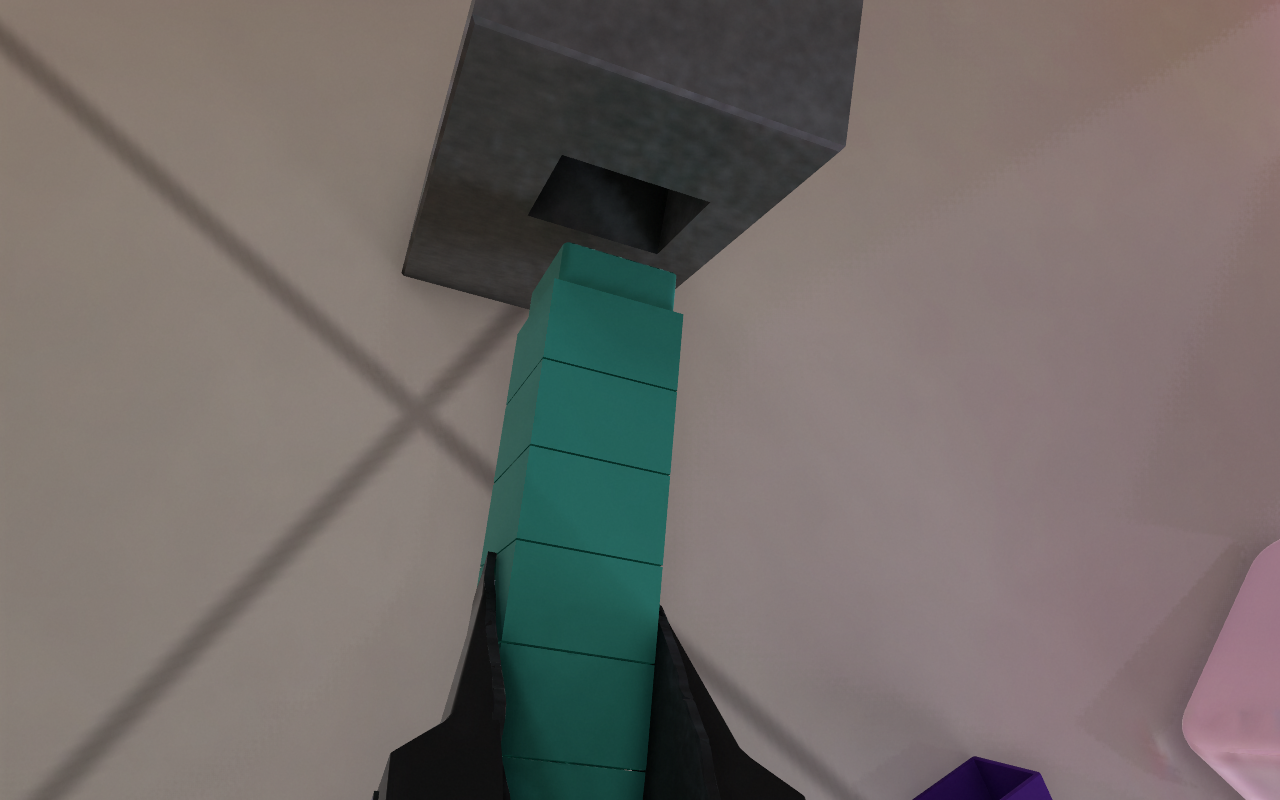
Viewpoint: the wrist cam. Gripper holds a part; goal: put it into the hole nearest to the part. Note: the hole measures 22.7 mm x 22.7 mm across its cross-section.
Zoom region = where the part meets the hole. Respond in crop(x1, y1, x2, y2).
crop(240, 80, 960, 800)
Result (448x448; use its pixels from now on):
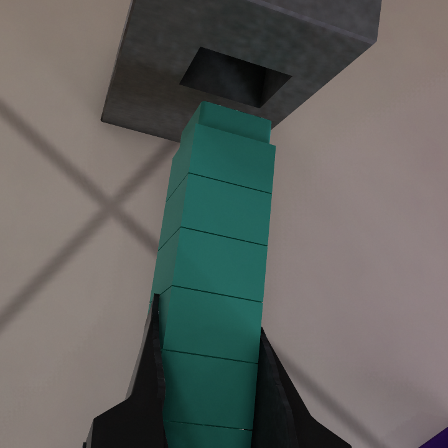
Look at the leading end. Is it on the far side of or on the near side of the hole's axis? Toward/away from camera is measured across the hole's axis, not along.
far side
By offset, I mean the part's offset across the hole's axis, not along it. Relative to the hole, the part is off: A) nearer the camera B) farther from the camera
B
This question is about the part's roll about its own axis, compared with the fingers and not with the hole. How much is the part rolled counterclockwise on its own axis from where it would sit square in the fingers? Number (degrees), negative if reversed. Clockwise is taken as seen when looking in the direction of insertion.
-1.9
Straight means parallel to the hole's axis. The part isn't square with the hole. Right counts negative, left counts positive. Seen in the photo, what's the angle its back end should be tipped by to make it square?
3.2°
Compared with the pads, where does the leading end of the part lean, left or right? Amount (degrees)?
left, 0.3°
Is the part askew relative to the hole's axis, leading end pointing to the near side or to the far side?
far side
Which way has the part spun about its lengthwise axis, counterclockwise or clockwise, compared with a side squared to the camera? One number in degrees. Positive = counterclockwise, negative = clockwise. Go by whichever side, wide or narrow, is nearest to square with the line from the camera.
-16.5
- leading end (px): (225, 126)
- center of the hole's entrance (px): (232, 80)
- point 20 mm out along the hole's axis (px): (218, 155)
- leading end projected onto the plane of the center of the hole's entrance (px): (231, 95)
